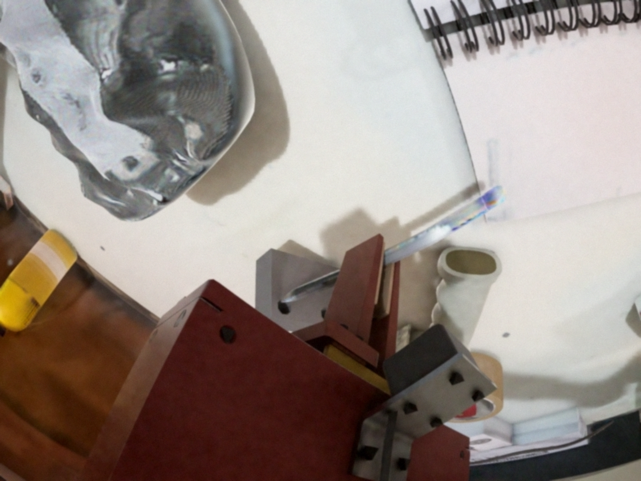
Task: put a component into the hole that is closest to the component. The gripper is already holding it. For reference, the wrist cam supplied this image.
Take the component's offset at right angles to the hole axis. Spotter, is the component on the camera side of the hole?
Yes
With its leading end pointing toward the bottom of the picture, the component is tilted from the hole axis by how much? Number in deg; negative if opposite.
-3.5
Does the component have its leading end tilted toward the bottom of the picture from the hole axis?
No
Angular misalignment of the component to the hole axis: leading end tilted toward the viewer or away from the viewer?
Toward
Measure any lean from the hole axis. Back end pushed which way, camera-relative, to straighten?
Toward the camera.
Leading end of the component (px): (281, 301)
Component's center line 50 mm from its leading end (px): (334, 276)
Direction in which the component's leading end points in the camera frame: [-0.68, 0.40, 0.61]
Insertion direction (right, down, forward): [-0.62, 0.44, 0.65]
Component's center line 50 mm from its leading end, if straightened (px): (328, 273)
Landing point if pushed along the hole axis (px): (278, 302)
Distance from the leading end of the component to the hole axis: 5 mm
